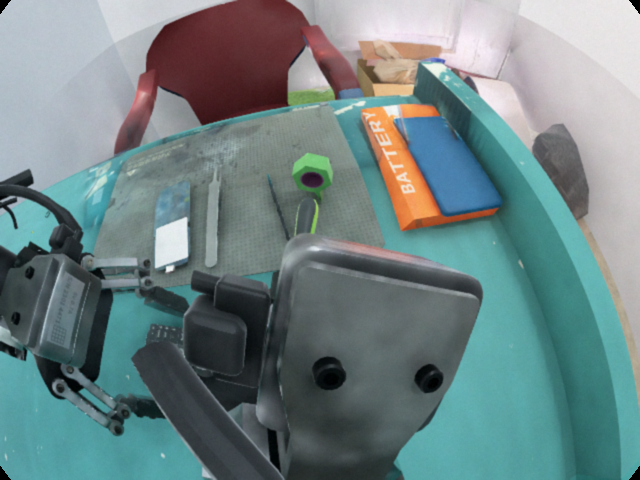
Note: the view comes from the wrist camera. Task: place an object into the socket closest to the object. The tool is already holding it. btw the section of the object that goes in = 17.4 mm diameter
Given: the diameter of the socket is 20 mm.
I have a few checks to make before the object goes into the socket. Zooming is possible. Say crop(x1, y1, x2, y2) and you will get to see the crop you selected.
crop(250, 140, 350, 240)
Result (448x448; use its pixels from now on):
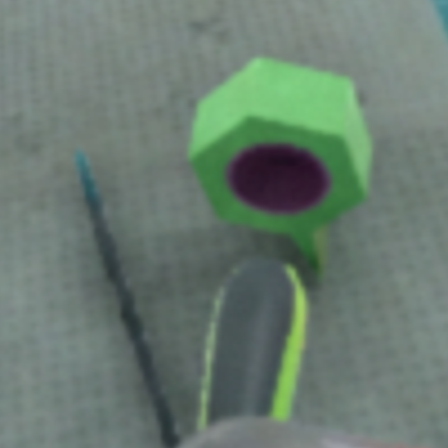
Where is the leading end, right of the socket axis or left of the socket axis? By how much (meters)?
right, 0.0001 m
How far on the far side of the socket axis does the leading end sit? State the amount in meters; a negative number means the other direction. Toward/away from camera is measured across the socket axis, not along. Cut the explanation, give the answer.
-0.0002
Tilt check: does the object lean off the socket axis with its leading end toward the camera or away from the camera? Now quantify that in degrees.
toward, 1°
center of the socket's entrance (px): (278, 179)
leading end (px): (266, 273)
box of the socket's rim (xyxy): [230, 146, 325, 211]
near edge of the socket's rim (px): (282, 146)
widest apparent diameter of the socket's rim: 96 px
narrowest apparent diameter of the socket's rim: 65 px
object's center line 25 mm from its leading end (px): (251, 379)
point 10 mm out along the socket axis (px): (273, 215)
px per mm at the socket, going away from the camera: 3.3
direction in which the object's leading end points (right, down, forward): [0.09, -0.86, 0.50]
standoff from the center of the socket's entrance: 0.0255 m
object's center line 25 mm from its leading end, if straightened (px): (253, 378)
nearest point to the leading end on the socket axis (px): (265, 273)
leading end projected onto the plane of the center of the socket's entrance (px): (278, 179)
